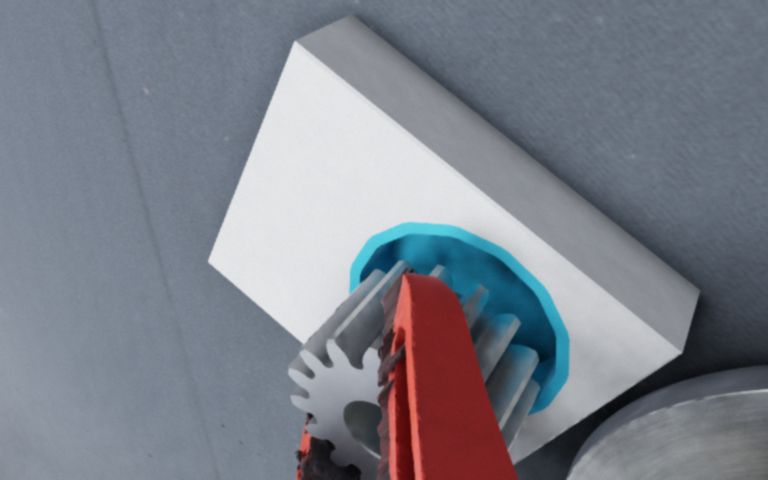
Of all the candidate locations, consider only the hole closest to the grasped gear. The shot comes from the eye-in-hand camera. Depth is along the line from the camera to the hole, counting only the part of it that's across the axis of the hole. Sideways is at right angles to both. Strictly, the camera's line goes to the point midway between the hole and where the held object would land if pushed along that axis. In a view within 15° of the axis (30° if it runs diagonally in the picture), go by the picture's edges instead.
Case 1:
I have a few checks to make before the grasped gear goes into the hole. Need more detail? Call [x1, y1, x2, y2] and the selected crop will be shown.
[290, 110, 660, 480]
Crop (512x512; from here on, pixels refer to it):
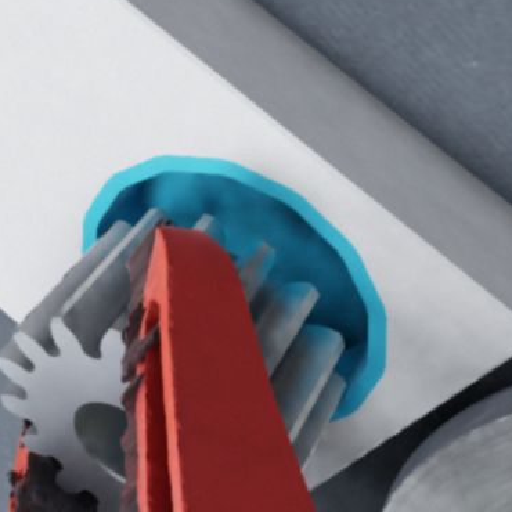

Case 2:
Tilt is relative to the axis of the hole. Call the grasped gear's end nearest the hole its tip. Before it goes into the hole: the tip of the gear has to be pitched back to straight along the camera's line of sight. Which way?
Away from the lens

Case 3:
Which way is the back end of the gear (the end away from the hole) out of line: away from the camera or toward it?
Away from the camera

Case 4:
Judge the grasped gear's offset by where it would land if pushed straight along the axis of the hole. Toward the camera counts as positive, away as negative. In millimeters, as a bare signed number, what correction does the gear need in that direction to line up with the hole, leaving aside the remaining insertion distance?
2

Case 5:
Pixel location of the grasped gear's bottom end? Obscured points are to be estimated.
(212, 324)

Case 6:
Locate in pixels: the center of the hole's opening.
(222, 301)

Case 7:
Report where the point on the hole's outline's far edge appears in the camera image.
(167, 377)

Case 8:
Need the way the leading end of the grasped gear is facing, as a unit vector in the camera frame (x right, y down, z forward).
[0.51, -0.53, 0.68]

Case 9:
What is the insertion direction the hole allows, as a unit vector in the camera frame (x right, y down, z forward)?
[0.50, -0.49, 0.72]

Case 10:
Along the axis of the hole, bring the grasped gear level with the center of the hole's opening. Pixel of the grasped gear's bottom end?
(221, 311)

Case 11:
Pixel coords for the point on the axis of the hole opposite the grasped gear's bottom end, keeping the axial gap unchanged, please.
(213, 314)

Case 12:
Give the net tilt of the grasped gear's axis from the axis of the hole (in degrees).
3°
